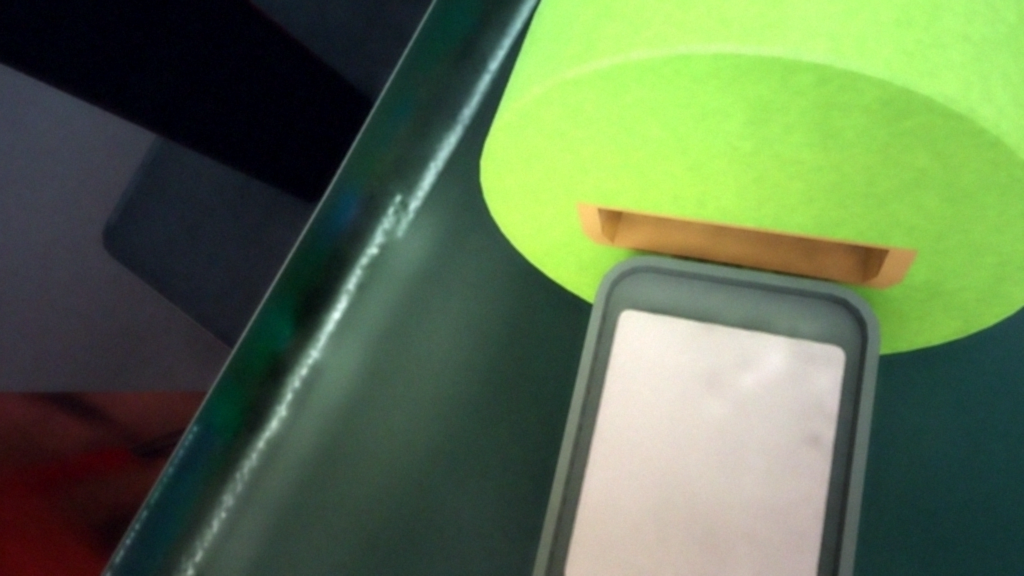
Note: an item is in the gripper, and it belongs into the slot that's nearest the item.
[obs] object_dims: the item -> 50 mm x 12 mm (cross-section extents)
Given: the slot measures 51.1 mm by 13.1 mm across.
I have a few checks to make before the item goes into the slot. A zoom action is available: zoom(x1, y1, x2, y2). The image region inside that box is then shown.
zoom(464, 16, 1024, 576)
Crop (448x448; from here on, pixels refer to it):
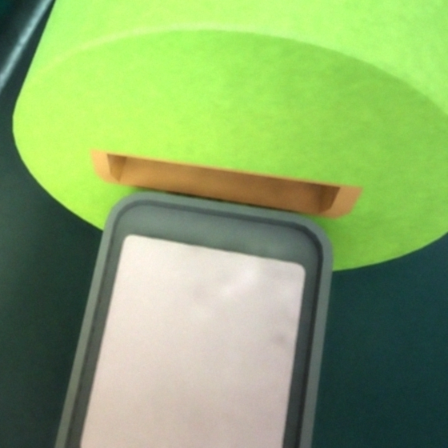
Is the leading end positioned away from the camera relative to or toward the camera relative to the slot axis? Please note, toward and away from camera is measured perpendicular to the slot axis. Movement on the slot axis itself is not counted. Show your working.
Leading end at (218,209), slot at (215,184)
Gap along the axis ≈ 3.9 mm
Pushed straight in, it lands at (221,195)
Its miss has a component of 10.5 px away from the camera
Scale that way ≈ 2.1 px/mm
Offset = 10.5 / 2.1 = 5.0 mm
Final answer: Away
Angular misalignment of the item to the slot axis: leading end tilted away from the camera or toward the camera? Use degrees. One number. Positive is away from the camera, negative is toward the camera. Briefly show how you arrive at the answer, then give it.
If it were straight, the item would be seen about 62° from end-on
It's seen about 72° from end-on
Its back end leans 72 - 62 = 10° away from the camera, so its leading end points toward the camera
Final answer: -10
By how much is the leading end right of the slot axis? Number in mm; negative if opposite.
2.0
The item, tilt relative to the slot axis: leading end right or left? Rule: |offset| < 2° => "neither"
neither
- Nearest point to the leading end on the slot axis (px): (212,198)
